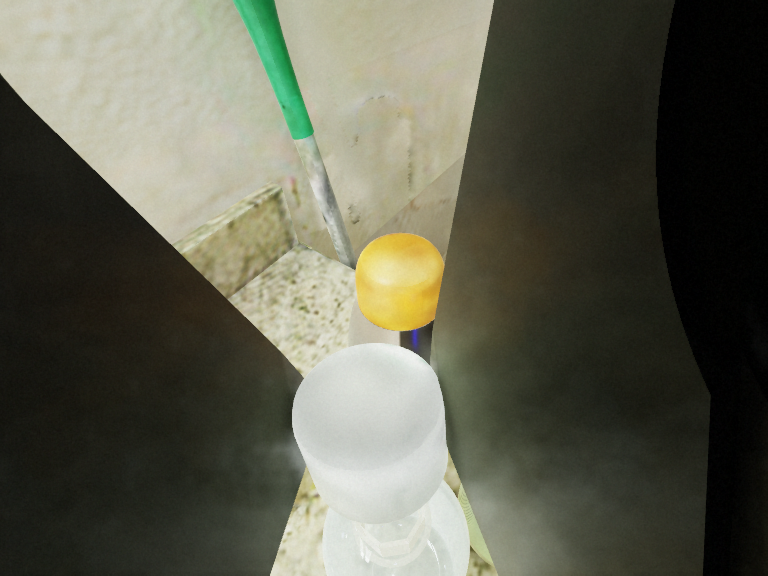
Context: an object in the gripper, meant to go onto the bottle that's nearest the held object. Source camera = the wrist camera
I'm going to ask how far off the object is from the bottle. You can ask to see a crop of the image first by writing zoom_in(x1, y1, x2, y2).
zoom_in(240, 246, 570, 576)
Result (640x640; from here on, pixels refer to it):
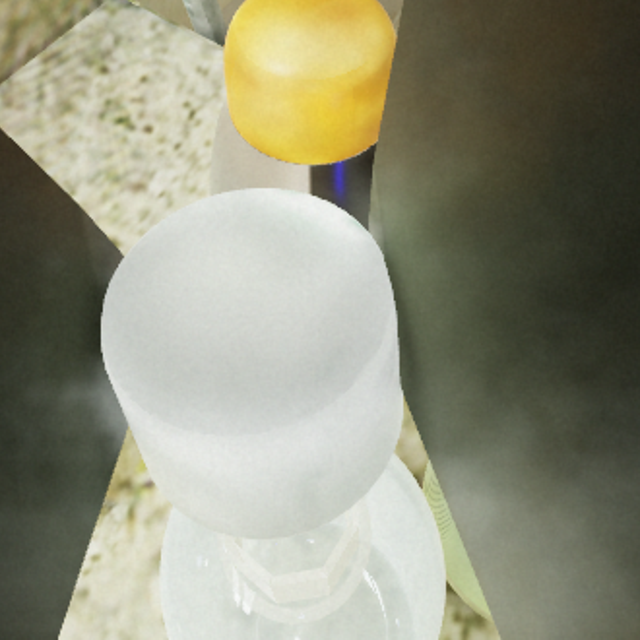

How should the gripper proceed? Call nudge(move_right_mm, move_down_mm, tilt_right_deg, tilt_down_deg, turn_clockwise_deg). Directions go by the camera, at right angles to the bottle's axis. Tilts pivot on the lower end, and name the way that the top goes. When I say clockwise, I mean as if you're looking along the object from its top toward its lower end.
nudge(-1.1, -2.7, 3, 10, 0)
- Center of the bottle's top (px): (288, 505)
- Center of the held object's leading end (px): (269, 397)
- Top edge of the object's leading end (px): (273, 288)
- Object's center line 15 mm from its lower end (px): (250, 315)
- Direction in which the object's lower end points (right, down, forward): [0.12, 0.78, 0.61]
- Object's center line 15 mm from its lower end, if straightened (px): (257, 340)
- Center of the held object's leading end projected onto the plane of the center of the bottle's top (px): (295, 523)
